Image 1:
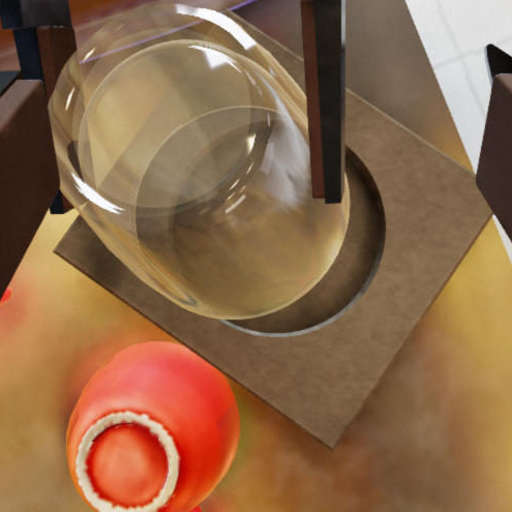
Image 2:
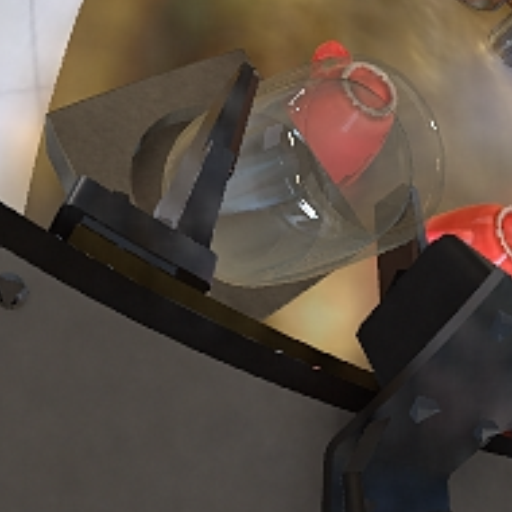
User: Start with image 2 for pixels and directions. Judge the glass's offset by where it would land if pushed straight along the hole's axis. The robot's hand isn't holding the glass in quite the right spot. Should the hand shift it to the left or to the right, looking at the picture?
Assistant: It should shift it to the left.

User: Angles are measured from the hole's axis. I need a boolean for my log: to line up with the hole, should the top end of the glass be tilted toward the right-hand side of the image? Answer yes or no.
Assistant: no

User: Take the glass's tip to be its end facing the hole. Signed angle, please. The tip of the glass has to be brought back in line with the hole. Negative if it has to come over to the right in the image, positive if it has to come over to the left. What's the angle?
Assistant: -7°

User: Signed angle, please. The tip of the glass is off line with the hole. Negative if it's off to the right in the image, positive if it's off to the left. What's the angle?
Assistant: 7°

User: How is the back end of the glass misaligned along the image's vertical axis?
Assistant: Tilted down

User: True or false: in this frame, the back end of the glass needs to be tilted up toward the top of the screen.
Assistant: True

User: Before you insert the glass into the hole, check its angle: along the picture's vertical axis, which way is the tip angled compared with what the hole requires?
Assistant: Up

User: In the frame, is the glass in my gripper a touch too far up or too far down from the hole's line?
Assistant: down

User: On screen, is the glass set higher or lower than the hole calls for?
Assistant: lower

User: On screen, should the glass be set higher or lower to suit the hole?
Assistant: higher
